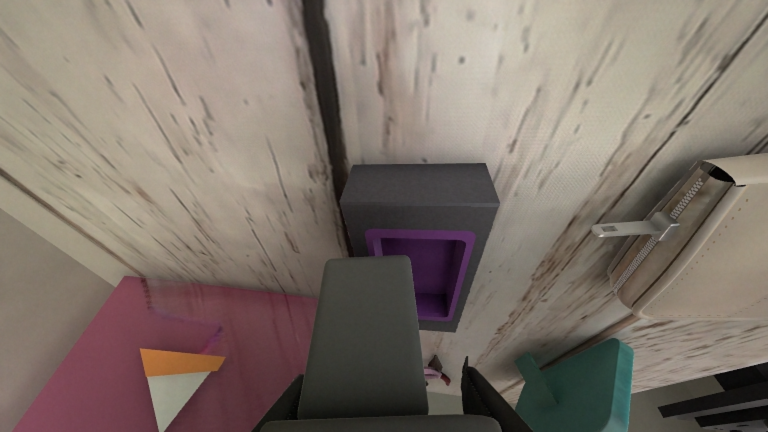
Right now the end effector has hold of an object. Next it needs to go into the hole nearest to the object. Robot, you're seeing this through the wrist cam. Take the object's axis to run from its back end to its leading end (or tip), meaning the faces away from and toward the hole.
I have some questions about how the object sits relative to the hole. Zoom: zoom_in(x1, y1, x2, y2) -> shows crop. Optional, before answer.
zoom_in(200, 102, 530, 432)
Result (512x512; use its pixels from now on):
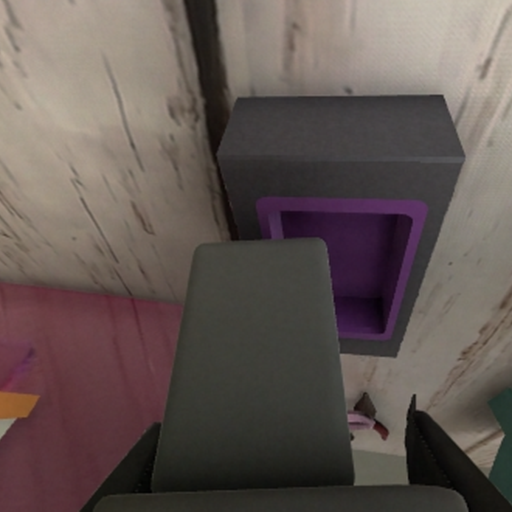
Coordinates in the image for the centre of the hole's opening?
(336, 284)
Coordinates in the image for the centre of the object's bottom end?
(269, 299)
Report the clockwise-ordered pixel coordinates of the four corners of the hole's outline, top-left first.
(266, 210), (414, 214), (384, 334), (287, 328)
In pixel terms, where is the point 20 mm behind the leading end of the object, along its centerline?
(269, 364)
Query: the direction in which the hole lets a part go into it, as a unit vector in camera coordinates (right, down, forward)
[0.11, -0.70, 0.71]
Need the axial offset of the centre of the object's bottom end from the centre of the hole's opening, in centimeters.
0.67
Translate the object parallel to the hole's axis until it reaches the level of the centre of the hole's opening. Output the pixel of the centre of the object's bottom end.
(272, 280)
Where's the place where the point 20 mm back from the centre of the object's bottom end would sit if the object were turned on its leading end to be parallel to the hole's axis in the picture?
(260, 363)
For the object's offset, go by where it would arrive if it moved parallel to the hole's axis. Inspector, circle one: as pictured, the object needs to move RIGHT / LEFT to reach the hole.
Right
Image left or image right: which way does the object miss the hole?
Image left
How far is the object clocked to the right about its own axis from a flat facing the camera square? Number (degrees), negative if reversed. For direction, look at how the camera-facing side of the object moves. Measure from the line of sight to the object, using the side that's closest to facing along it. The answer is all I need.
-5
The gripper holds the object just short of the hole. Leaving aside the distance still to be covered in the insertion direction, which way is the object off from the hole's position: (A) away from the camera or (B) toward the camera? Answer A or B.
A
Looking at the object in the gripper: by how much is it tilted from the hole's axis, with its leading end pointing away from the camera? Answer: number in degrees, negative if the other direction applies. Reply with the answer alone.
0
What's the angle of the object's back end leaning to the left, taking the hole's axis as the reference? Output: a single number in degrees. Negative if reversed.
-7
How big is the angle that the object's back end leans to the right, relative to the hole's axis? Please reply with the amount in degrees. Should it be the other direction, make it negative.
7
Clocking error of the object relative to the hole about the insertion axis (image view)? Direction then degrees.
CW 2 deg
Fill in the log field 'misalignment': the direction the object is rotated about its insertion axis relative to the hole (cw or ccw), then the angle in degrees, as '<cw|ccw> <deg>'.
cw 2
